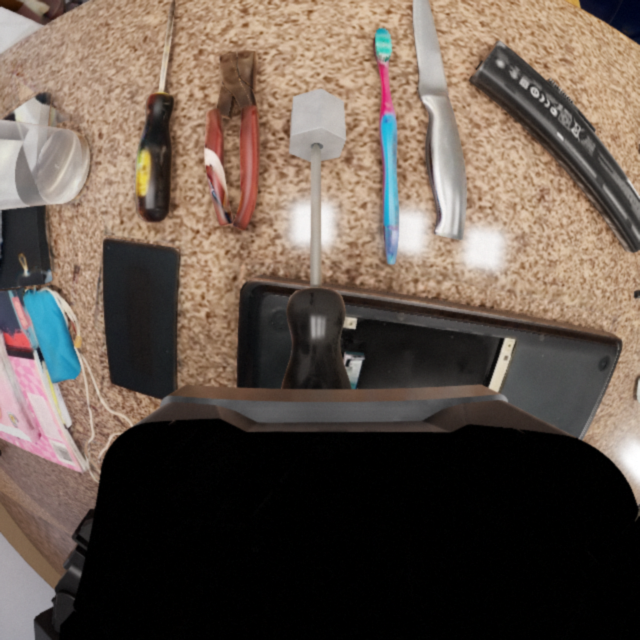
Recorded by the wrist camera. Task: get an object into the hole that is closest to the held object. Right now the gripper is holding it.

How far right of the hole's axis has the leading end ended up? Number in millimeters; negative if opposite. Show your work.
Leading end at (315, 143), hole at (316, 146)
Gap along the axis ≈ 0.7 mm
Pushed straight in, it lands at (315, 142)
Its miss has a component of 0.9 px left
Scale that way ≈ 1.93 px/mm
Offset = 0.9 / 1.93 = 0.5 mm
Final answer: -0.5
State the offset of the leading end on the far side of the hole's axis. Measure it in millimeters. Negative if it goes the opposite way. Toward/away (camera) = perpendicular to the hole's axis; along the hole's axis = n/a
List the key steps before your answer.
Leading end at (315, 143), hole at (316, 146)
Gap along the axis ≈ 0.7 mm
Pushed straight in, it lands at (315, 142)
Its miss has a component of 3.9 px closer to the camera
Scale that way ≈ 1.14 px/mm
Offset = 3.9 / 1.14 = 3.4 mm
Final answer: -3.4
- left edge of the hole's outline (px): (310, 146)
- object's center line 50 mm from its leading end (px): (316, 231)
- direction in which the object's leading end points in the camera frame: [-0.01, -1.00, 0.10]
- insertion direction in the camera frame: [-0.01, -0.99, 0.12]
